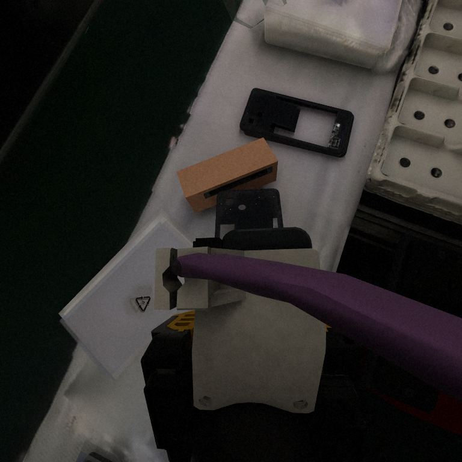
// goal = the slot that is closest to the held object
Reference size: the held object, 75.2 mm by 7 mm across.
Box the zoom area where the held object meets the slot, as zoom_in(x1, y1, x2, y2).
zoom_in(180, 120, 300, 240)
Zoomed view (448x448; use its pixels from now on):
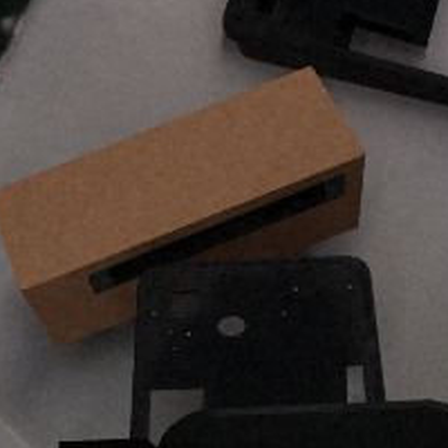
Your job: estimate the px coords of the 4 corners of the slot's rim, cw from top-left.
(107, 269), (326, 182), (325, 201), (113, 285)
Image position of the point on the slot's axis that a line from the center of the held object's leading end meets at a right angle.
(236, 270)
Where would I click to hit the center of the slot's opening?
(218, 234)
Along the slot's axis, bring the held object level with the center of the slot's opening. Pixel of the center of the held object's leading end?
(234, 228)
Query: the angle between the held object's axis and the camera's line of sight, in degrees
52°
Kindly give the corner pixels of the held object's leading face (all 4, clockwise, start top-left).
(146, 263), (360, 252), (358, 265), (149, 276)
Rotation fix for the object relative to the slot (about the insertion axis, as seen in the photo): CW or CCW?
CCW
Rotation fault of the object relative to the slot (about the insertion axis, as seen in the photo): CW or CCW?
CW
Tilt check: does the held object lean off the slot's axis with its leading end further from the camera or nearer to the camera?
further
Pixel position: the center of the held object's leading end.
(252, 264)
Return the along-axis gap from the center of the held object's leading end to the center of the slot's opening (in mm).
15.8 mm
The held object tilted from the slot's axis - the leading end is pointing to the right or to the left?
right
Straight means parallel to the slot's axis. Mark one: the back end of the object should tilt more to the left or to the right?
right
